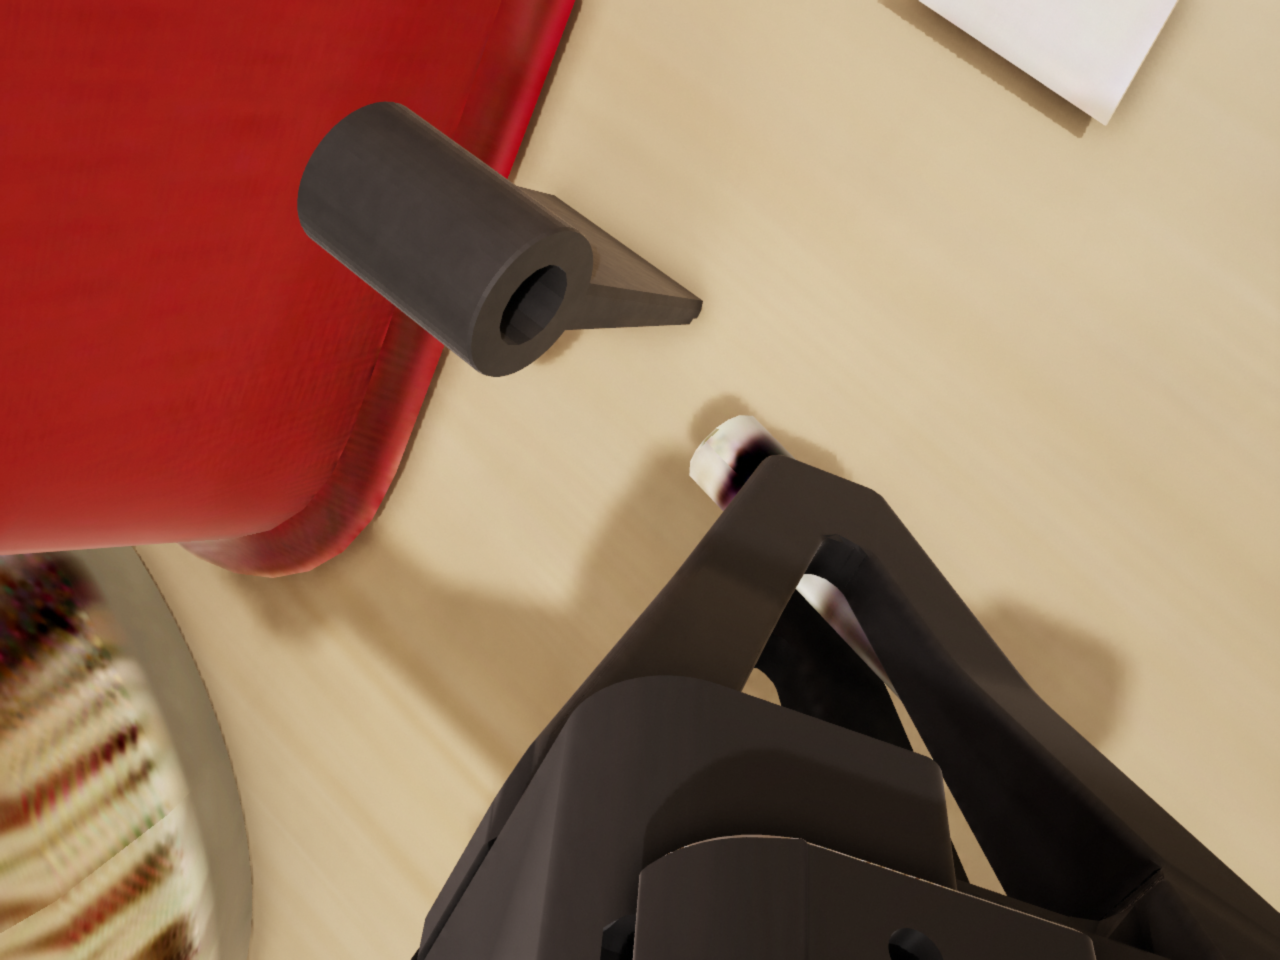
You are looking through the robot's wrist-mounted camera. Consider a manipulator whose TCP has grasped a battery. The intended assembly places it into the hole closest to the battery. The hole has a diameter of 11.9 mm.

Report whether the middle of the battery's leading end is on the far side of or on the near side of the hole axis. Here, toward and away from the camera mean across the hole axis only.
Near side
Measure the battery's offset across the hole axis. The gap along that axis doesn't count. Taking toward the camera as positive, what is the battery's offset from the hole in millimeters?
2.0 mm
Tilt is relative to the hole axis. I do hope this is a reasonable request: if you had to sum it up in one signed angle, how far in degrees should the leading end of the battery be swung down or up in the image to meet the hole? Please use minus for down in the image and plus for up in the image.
-8.3°
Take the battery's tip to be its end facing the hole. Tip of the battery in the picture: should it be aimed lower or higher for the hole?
lower
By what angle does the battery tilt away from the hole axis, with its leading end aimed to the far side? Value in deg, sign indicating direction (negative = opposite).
+2.5
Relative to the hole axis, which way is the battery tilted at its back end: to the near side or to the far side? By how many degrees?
Near side, 2.5 deg
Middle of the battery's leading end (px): (714, 439)
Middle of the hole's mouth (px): (533, 305)
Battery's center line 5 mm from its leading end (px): (742, 467)
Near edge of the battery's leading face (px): (701, 428)
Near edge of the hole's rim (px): (514, 291)
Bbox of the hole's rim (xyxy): [499, 265, 567, 345]
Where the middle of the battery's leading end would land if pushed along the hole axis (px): (529, 299)
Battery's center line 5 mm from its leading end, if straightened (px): (746, 463)
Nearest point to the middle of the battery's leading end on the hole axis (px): (717, 444)
